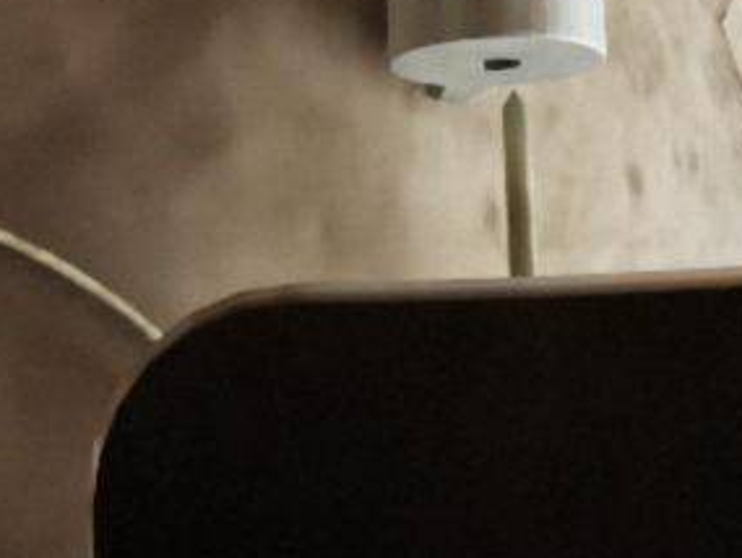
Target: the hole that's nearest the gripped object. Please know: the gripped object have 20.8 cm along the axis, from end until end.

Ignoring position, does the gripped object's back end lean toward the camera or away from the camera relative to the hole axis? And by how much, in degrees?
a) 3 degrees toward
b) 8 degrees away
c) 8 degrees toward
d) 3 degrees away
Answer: c
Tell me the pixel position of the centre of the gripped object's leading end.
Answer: [514, 88]
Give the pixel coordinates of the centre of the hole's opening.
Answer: [497, 64]
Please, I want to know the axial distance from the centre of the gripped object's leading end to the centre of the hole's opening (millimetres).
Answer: 3.6 mm
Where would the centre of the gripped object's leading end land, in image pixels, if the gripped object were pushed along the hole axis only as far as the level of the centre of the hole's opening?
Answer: [513, 64]
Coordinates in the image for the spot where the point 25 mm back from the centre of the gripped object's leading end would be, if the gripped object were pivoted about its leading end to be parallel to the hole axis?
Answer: [522, 264]
